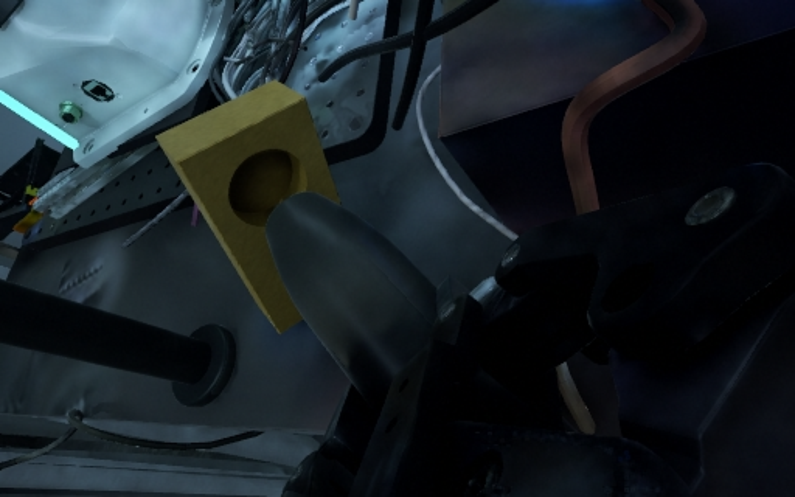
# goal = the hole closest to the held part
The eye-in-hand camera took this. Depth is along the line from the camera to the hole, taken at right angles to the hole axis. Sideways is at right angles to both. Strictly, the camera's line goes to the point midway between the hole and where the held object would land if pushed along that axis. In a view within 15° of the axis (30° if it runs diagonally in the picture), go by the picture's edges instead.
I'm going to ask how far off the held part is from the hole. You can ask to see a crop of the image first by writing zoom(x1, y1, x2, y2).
zoom(150, 70, 500, 420)
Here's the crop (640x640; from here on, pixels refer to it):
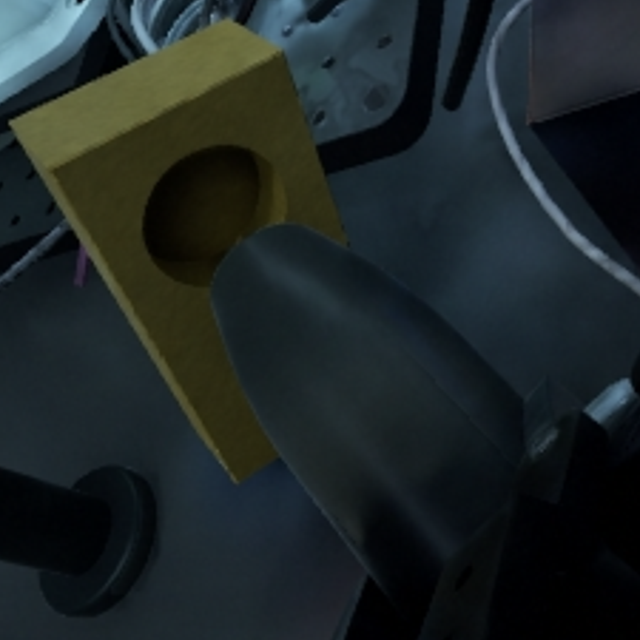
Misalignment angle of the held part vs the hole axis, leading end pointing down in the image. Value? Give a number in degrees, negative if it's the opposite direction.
-5
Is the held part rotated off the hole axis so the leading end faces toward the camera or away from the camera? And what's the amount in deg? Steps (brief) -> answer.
If it were straight, the held part would be seen about 38° from end-on
It's seen about 53° from end-on
Its rear end leans 53 - 38 = 15° away from the camera, so its leading end points toward the camera
So: toward, 15°
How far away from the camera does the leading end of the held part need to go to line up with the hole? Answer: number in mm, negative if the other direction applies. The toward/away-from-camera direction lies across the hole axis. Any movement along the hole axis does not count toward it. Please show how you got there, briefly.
Leading end at (262, 269), hole at (218, 218)
Gap along the axis ≈ 34.7 mm
Pushed straight in, it lands at (191, 202)
Its miss has a component of 30.0 px toward the camera
Scale that way ≈ 3.79 px/mm
Offset = 30.0 / 3.79 = 7.9 mm
So: 7.9
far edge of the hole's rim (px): (263, 260)
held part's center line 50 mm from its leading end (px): (414, 444)
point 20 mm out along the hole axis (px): (257, 254)
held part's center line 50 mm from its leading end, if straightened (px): (403, 401)
